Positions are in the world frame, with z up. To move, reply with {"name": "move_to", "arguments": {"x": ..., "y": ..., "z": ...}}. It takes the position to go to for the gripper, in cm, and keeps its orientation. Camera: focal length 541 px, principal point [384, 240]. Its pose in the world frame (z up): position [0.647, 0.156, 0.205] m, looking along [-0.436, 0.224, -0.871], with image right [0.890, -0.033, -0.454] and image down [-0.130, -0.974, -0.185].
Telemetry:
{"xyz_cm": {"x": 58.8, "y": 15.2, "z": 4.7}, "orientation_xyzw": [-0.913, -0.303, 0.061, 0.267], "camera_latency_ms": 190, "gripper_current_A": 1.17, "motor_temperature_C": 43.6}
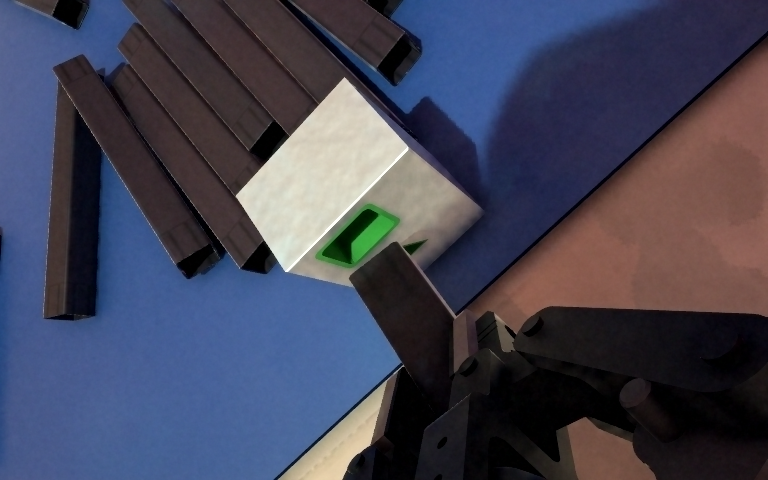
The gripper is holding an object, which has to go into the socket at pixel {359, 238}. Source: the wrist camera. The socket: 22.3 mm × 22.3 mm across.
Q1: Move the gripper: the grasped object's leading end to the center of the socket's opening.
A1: {"name": "move_to", "arguments": {"x": 58.6, "y": 16.1, "z": 5.9}}
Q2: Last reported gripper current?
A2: 1.17 A
